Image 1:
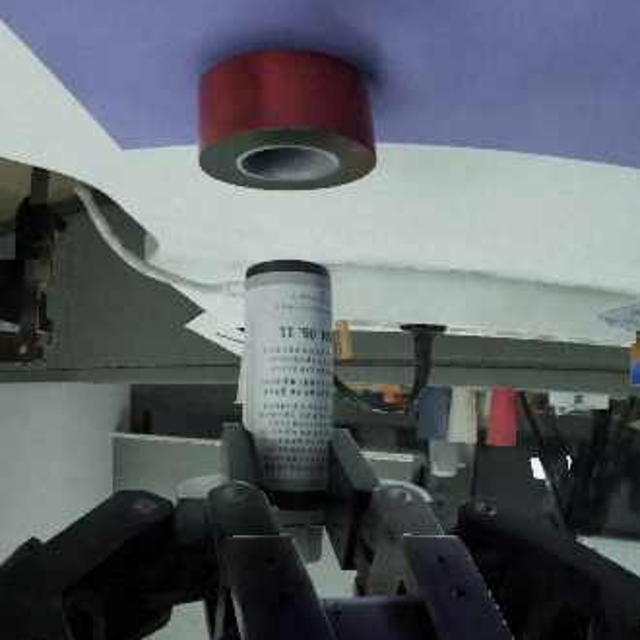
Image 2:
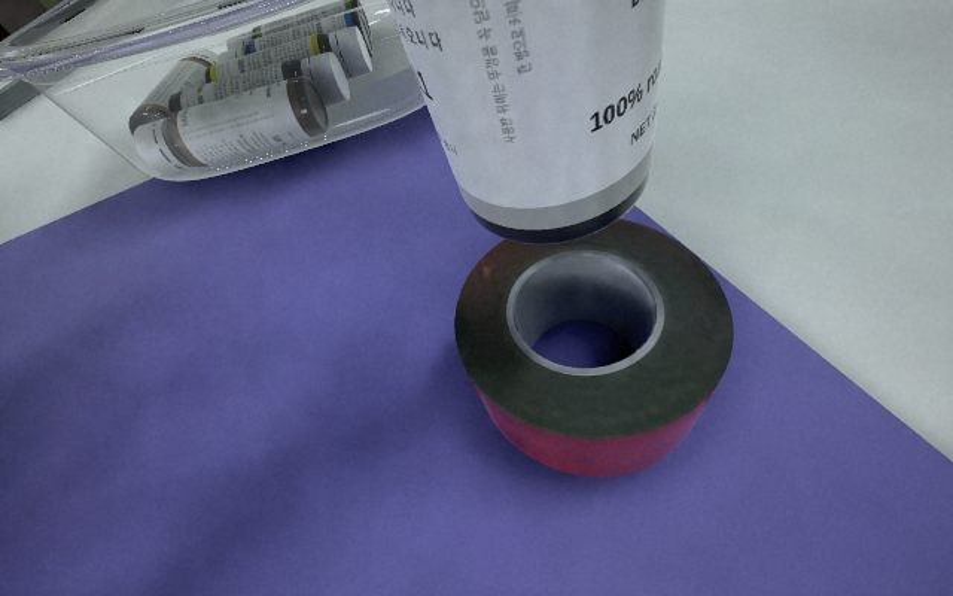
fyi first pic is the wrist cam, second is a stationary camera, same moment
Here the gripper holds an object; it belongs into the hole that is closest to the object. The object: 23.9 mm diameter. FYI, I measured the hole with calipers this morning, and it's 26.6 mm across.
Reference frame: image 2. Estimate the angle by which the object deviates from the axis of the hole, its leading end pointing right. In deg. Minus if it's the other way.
4
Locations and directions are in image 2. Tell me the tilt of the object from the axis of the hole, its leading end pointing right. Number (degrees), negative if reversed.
4
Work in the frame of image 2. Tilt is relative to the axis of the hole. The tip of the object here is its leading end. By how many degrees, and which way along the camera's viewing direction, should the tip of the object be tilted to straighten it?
2° toward the camera
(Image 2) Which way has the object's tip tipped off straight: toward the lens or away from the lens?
Away from the lens, by 2°.
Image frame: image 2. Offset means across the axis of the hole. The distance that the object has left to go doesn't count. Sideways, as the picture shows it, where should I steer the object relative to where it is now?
Further right
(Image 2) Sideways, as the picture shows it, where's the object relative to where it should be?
Too far left
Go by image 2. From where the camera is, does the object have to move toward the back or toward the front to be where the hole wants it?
back
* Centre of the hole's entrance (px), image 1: (288, 164)
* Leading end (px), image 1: (288, 269)
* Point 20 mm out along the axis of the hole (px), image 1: (289, 229)
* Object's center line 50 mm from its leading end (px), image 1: (286, 453)
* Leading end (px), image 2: (553, 182)
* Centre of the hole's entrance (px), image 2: (581, 305)
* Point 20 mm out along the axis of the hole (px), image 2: (582, 233)
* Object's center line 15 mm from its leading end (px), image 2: (536, 70)
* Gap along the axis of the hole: 32.7 mm
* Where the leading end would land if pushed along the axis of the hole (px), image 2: (561, 318)
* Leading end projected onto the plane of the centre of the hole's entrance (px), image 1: (286, 158)
